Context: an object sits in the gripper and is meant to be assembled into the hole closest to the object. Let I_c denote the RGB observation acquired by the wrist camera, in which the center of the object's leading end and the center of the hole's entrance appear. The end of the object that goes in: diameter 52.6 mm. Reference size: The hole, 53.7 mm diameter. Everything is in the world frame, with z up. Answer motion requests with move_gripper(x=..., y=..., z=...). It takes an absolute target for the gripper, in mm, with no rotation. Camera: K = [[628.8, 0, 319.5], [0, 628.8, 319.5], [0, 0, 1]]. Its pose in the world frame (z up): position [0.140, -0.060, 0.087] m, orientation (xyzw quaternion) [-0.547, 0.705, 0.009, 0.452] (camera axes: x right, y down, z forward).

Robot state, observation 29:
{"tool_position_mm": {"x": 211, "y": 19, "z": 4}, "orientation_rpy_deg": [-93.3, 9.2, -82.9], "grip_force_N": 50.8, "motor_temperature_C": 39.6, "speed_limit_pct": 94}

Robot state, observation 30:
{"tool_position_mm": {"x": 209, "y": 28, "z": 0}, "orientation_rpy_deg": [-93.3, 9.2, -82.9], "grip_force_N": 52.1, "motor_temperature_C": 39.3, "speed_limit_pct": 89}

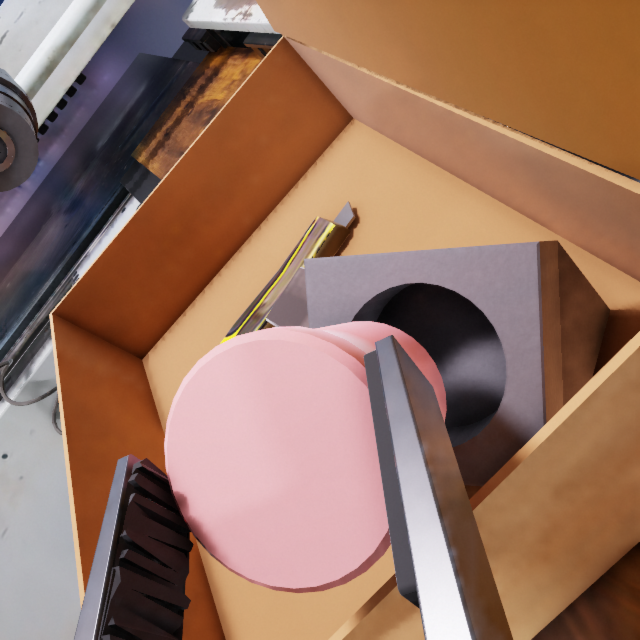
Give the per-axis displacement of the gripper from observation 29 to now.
{"x": -2, "y": 9, "z": -4}

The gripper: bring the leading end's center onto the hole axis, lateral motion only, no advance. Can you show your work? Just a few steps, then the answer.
Now at {"x": 209, "y": 28, "z": 0}
Move by {"x": 3, "y": -20, "z": 1}
x: 209 + 3 = 212
y: 28 - 20 = 8
z: 0 + 1 = 1
Answer: move_gripper(x=212, y=8, z=1)
